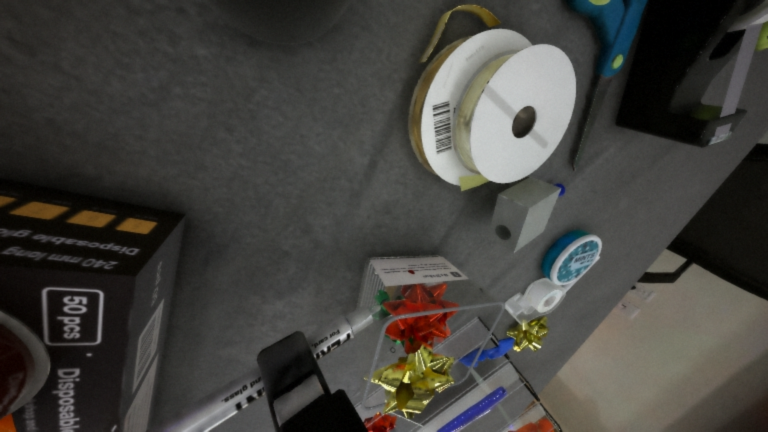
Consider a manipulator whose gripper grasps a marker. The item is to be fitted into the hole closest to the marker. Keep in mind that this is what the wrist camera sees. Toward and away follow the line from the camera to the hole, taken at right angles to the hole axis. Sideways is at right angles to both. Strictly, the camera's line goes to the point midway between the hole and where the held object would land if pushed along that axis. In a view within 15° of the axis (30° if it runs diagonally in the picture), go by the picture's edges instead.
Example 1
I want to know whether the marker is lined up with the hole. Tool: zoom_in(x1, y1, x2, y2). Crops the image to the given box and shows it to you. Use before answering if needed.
zoom_in(330, 102, 660, 432)
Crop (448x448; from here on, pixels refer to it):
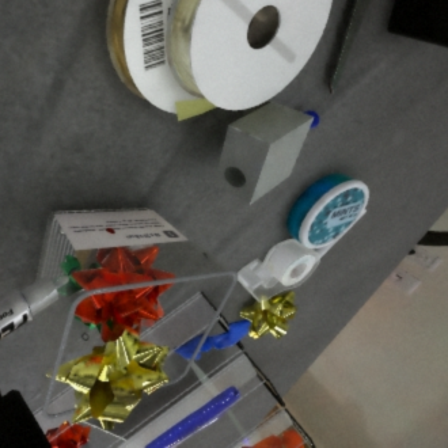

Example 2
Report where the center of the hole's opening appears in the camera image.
(234,177)

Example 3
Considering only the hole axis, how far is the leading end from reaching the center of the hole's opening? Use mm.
123 mm

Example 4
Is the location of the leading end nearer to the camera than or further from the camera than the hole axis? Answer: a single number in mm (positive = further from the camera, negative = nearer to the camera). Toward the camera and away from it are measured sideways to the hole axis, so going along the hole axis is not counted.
-5

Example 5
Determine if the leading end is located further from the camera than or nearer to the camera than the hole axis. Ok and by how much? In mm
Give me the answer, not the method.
Nearer, 5 mm

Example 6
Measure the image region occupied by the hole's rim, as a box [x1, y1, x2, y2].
[224, 166, 245, 187]

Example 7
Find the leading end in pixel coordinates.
(68,277)

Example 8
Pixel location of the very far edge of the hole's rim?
(227,181)

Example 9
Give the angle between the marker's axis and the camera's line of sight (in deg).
71°

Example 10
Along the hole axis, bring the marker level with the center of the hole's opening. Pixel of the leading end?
(236,170)

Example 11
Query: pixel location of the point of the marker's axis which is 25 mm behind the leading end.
(18,308)

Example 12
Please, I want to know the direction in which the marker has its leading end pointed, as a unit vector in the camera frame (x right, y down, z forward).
[0.82, -0.32, 0.48]

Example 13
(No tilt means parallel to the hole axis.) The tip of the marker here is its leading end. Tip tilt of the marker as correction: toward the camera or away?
As correction, the tip should be tilted 5° toward the camera.

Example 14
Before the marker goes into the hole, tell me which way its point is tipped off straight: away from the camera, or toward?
Away

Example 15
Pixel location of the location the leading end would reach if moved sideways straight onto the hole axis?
(69,284)
